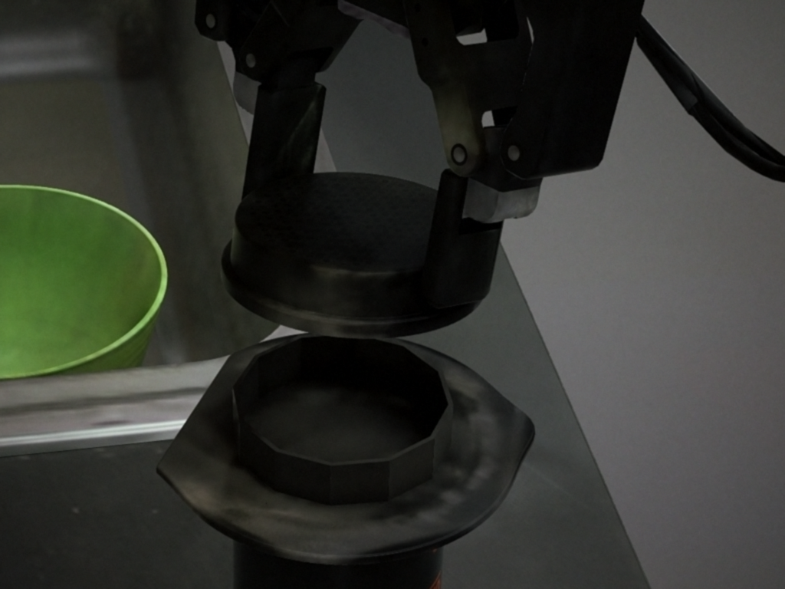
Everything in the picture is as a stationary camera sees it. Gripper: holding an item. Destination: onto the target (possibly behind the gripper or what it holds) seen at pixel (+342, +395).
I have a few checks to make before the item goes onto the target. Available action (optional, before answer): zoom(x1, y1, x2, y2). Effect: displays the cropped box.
zoom(30, 99, 520, 589)
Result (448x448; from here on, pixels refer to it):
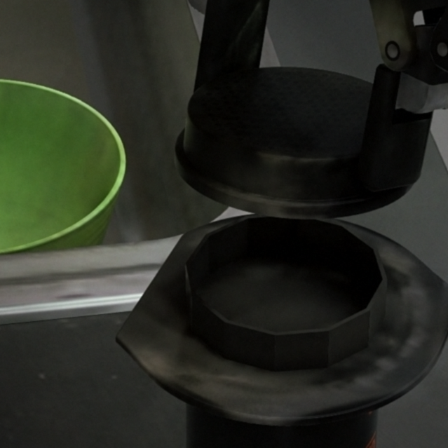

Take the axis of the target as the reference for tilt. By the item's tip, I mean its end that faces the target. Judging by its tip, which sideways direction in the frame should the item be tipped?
Right

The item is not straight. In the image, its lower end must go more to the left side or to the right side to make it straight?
right

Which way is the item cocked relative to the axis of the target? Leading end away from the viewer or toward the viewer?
toward

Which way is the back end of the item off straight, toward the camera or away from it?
Away from the camera, by 8.7°.

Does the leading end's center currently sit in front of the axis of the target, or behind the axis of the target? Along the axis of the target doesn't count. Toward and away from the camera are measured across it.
behind

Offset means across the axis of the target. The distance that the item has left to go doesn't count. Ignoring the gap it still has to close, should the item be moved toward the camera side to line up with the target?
Yes

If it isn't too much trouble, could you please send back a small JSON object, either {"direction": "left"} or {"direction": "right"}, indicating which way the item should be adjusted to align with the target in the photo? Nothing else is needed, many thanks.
{"direction": "left"}

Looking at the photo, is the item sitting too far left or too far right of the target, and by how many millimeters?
Too far right, 2.1 mm
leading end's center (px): (296, 164)
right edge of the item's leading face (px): (418, 171)
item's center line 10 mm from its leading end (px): (298, 135)
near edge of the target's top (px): (284, 335)
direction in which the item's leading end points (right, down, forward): [-0.06, 0.89, 0.45]
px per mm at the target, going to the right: 3.2
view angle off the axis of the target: 52.4°
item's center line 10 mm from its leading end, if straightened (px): (297, 137)
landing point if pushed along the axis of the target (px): (293, 265)
